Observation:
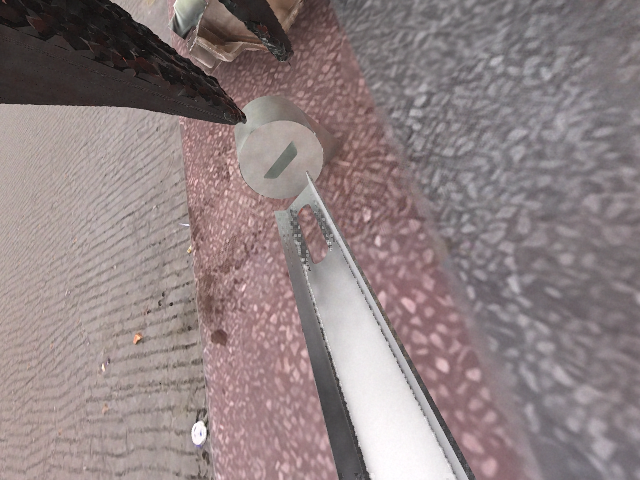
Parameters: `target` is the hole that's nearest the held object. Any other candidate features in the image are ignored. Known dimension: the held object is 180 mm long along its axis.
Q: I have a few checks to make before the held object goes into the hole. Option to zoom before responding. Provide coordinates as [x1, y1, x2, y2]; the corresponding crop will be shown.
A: [190, 120, 450, 380]
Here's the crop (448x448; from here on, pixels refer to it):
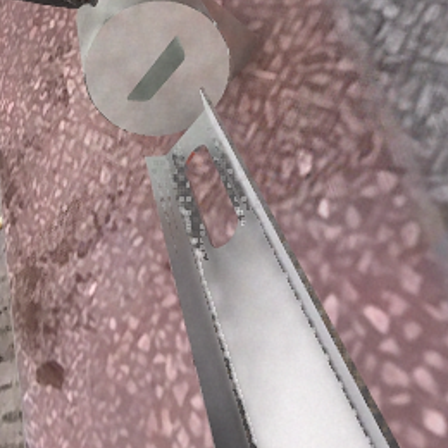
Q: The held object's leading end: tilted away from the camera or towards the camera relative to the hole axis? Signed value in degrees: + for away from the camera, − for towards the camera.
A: +6
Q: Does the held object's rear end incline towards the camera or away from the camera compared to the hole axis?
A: Towards
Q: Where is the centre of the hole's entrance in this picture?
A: [159, 73]
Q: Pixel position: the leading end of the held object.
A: [180, 128]
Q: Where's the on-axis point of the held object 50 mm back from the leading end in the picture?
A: [233, 265]
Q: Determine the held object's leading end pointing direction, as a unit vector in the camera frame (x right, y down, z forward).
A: [-0.23, -0.54, 0.81]
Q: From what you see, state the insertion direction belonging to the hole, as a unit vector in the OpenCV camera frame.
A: [-0.25, -0.62, 0.74]
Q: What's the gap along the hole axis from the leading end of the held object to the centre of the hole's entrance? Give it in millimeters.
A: 29.4 mm
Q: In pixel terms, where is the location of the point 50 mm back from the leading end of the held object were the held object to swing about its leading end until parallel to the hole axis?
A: [239, 289]
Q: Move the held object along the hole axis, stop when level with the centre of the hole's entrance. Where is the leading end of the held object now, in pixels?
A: [159, 72]
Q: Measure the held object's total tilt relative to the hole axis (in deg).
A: 6 degrees
